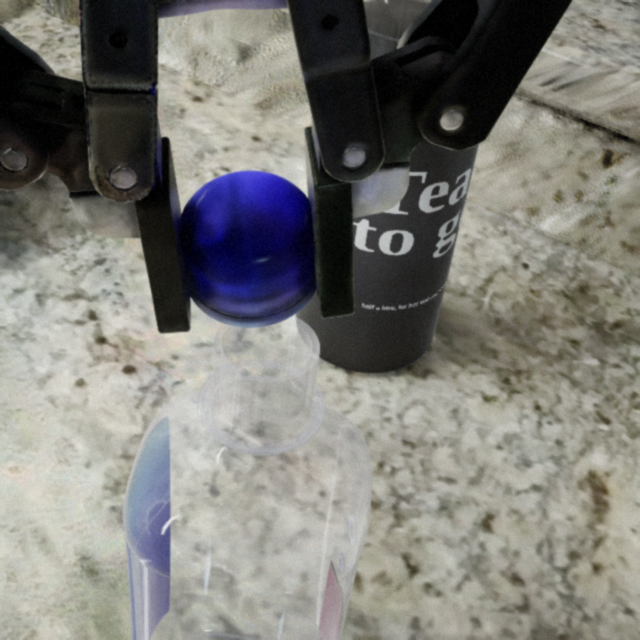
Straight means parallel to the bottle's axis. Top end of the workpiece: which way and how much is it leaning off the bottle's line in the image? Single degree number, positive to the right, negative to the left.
-6°
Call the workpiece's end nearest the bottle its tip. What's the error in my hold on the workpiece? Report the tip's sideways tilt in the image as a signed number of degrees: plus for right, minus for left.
6°
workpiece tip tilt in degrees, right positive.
6
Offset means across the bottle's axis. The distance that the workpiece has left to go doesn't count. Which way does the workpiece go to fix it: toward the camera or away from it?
Toward the camera, 3 mm.
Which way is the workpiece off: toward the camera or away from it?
Away from the camera, 3 mm.
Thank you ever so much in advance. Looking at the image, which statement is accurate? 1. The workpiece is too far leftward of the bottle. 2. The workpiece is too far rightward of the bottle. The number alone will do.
1
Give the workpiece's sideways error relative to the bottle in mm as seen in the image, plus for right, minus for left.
-5 mm
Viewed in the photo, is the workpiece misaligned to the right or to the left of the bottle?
Left
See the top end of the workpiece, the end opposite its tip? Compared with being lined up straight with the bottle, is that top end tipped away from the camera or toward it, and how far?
Toward the camera, 15 degrees.
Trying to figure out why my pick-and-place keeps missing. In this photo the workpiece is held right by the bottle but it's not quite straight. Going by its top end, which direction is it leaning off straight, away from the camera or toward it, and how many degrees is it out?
Toward the camera, 15°
